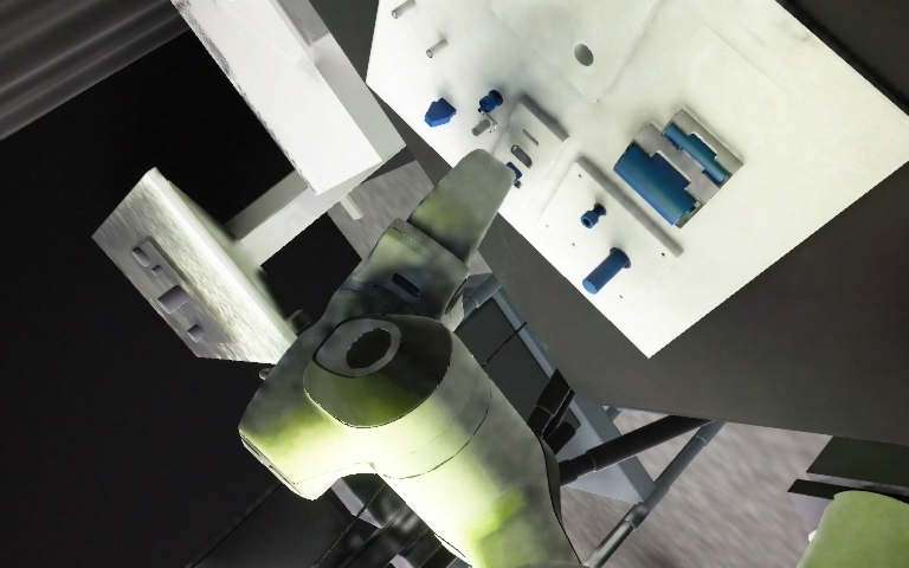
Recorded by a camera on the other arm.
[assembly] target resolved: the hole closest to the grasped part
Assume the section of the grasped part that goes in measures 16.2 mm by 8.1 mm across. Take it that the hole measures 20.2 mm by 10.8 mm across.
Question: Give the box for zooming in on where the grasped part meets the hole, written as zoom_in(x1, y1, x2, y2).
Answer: zoom_in(460, 90, 580, 210)
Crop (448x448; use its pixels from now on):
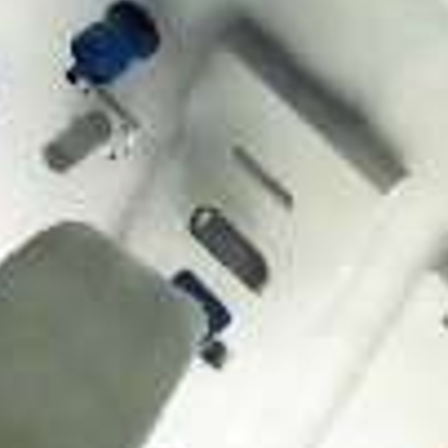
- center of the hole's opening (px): (230, 248)
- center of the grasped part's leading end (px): (204, 298)
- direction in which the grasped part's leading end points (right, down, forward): [0.68, -0.61, 0.41]
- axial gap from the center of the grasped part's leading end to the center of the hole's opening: 13.5 mm
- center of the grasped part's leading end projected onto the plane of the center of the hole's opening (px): (244, 265)
